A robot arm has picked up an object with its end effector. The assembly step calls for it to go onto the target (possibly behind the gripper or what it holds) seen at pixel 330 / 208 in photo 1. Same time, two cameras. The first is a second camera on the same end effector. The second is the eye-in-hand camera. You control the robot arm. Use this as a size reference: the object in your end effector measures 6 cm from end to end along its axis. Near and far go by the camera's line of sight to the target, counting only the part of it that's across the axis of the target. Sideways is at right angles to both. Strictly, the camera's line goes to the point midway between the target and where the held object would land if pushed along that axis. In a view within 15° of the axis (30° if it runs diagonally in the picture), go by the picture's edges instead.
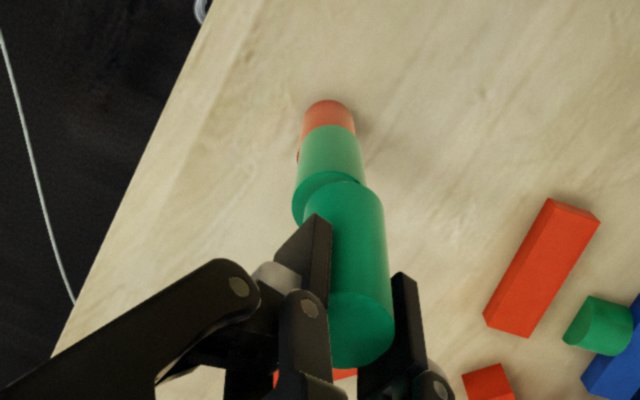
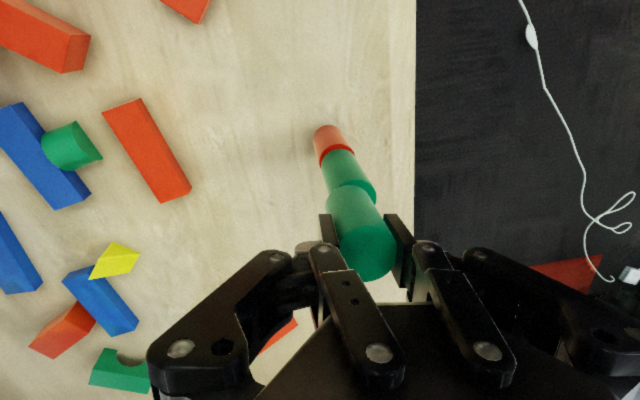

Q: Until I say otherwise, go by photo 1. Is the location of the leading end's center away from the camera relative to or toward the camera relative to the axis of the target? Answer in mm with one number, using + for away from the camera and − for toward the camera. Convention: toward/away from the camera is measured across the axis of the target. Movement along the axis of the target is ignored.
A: +1
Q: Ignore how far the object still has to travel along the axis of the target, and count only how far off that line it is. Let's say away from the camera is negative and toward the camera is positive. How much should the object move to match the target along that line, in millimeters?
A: +1 mm
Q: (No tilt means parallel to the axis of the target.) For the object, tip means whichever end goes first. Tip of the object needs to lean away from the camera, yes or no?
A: Yes
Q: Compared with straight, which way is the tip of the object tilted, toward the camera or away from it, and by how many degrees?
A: Toward the camera, 7°
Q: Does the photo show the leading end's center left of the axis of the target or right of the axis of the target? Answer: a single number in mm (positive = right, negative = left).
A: +5
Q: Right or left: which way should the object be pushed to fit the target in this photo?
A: It should be pushed to the left.
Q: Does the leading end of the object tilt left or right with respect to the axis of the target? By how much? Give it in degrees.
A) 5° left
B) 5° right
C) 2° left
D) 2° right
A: D
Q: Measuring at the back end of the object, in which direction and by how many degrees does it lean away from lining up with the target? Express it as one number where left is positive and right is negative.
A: +2°
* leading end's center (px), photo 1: (344, 215)
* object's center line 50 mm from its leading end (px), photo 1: (342, 309)
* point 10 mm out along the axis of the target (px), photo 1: (330, 220)
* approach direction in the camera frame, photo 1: [0.02, -0.42, 0.91]
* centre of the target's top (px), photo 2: (354, 200)
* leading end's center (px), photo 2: (348, 207)
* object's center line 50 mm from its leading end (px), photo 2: (362, 245)
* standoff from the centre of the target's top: 4 mm
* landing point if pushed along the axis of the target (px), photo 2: (346, 204)
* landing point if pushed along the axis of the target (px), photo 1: (344, 210)
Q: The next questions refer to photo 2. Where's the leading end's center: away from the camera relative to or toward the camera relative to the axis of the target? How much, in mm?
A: 0 mm
